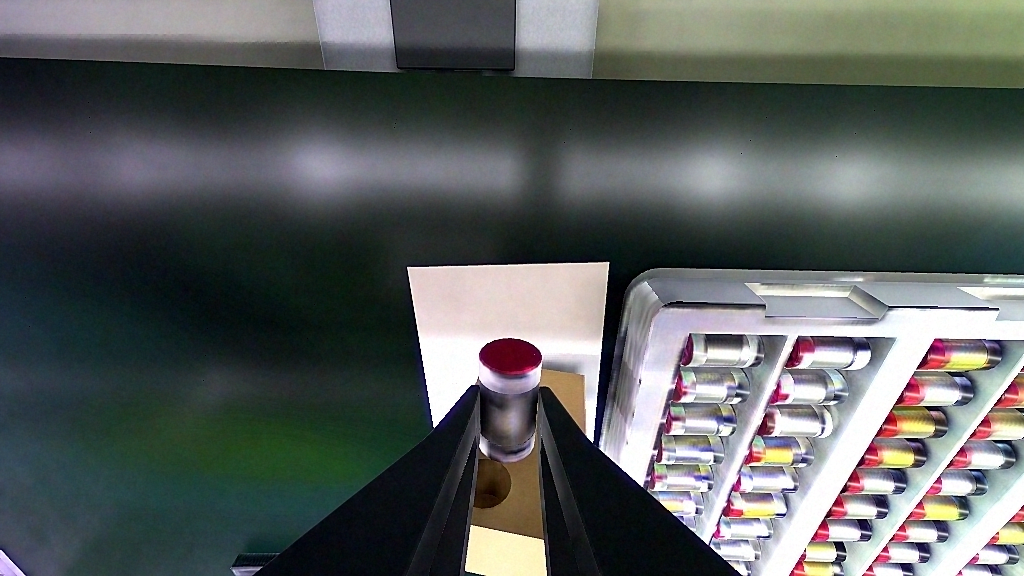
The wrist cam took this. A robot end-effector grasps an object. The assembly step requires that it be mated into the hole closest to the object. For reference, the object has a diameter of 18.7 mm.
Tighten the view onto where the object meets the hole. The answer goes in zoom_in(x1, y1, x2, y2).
zoom_in(380, 280, 620, 520)
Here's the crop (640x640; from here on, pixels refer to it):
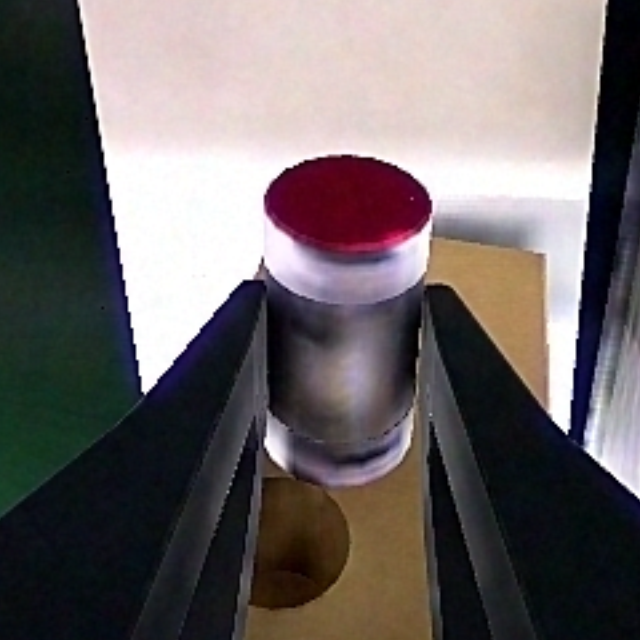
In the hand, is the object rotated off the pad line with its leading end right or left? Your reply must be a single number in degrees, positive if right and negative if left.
-2
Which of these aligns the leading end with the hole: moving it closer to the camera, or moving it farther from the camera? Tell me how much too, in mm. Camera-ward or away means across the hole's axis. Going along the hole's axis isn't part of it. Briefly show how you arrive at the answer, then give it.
Leading end at (336, 427), hole at (278, 538)
Gap along the axis ≈ 21.2 mm
Pushed straight in, it lands at (327, 541)
Its miss has a component of 0.9 px closer to the camera
Scale that way ≈ 6.85 px/mm
Offset = 0.9 / 6.85 = 0.1 mm
=> farther, 0.1 mm
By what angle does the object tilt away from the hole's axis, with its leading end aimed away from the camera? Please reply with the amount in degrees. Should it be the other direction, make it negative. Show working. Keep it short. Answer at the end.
If it were straight, the object would be seen about 42° from end-on
It's seen about 44° from end-on
Its tail end leans 44 - 42 = 2° farther from the camera, so its leading end points closer to the camera
=> -2
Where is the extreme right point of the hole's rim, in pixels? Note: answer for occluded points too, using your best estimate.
(350, 542)
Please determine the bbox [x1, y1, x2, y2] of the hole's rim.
[205, 476, 350, 609]
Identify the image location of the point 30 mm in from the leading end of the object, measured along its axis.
(346, 225)
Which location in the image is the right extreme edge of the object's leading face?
(412, 430)
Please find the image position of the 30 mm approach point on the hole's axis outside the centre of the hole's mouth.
(285, 371)
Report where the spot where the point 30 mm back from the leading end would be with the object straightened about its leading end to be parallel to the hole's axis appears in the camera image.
(351, 232)
